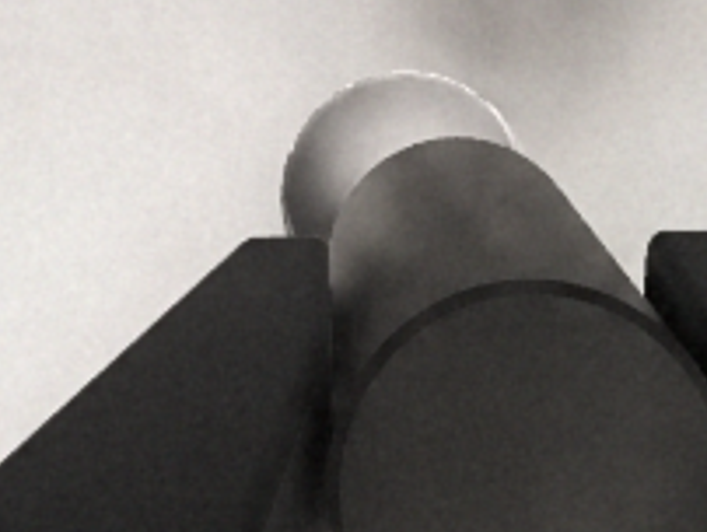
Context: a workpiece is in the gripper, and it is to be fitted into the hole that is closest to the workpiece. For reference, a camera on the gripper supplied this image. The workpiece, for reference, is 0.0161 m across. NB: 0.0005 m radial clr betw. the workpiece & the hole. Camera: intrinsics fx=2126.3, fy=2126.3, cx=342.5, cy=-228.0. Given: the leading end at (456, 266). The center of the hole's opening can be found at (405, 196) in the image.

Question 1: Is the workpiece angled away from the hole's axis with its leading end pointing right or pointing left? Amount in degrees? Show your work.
Leading end at (456, 266)
30 mm back along its center line: (494, 377)
If it were straight, that would be at (502, 373)
The difference has a component of 8.5 px left
At about 20.8 px/mm, that's 8.5 / 20.8 = 0.4 mm
Its rear end leans asin(0.4 / 30) = 1° that way, so its leading end points right
=> right, 1°
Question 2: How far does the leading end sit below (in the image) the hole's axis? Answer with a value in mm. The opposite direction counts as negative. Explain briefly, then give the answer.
Leading end at (456, 266), hole at (405, 196)
Gap along the axis ≈ 16.9 mm
Pushed straight in, it lands at (438, 225)
Its miss has a component of 29.1 px toward the bottom of the picture
Scale that way ≈ 14.44 px/mm
Offset = 29.1 / 14.44 = 2.0 mm
=> 2.0
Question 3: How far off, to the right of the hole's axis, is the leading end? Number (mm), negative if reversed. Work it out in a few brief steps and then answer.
Leading end at (456, 266), hole at (405, 196)
Gap along the axis ≈ 16.9 mm
Pushed straight in, it lands at (438, 225)
Its miss has a component of 32.9 px right
Scale that way ≈ 14.27 px/mm
Offset = 32.9 / 14.27 = 2.3 mm
=> 2.3
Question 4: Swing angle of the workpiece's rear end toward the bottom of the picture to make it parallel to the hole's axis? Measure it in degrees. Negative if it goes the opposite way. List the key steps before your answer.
Leading end at (456, 266)
30 mm back along its center line: (494, 377)
If it were straight, that would be at (502, 373)
The difference has a component of 4.0 px toward the bottom of the picture
At about 21.16 px/mm, that's 4.0 / 21.16 = 0.2 mm
Its rear end leans asin(0.2 / 30) = 0° that way
=> 0
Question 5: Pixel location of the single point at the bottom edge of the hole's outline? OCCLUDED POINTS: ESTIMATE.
(405, 322)
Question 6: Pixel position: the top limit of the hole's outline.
(405, 71)
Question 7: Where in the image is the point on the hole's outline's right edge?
(529, 196)
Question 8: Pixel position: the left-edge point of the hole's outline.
(281, 196)
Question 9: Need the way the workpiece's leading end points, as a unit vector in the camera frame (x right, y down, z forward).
[-0.01, 0.06, 1.00]
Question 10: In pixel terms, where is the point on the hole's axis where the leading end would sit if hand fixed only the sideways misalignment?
(419, 233)
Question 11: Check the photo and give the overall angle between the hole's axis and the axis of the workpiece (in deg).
1°
